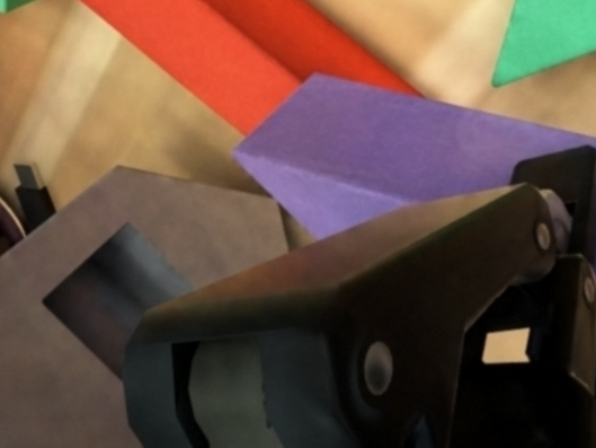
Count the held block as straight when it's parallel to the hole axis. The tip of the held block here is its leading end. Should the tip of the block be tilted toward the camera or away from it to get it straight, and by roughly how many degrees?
Toward the camera, 10°

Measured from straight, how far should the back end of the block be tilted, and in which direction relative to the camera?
10°, away from the camera

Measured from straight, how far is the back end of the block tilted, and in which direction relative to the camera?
10°, toward the camera

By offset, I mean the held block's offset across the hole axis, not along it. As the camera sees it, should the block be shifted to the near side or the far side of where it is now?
the near side
